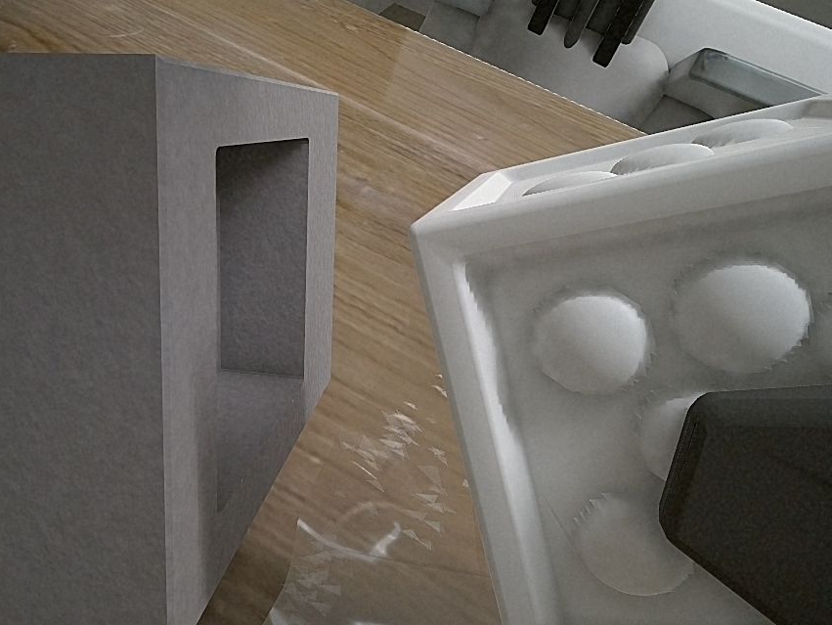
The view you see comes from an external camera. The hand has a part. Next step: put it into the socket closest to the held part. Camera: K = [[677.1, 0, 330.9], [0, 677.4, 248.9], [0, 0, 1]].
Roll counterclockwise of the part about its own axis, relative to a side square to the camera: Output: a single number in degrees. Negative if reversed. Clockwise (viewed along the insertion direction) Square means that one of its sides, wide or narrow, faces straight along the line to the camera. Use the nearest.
20
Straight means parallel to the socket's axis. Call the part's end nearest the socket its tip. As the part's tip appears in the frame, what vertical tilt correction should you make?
Tip tilted up
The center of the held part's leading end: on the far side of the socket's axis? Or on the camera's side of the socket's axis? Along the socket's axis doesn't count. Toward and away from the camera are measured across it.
Camera's side
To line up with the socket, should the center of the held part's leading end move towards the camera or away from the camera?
Away
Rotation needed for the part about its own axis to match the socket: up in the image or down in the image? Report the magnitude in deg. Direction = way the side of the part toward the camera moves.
Up, 1°
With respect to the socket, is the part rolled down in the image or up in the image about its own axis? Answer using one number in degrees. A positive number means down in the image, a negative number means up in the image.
1
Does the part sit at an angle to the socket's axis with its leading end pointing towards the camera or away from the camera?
Away
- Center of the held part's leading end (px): x=491, y=375
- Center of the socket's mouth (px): x=271, y=295
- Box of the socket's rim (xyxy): [215, 137, 309, 518]
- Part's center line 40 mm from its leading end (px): x=822, y=336
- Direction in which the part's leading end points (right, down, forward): [-0.91, 0.19, 0.38]
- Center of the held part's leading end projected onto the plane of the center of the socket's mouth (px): x=237, y=350
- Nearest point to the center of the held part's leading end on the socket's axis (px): x=489, y=312
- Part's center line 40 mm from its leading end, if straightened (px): x=803, y=406
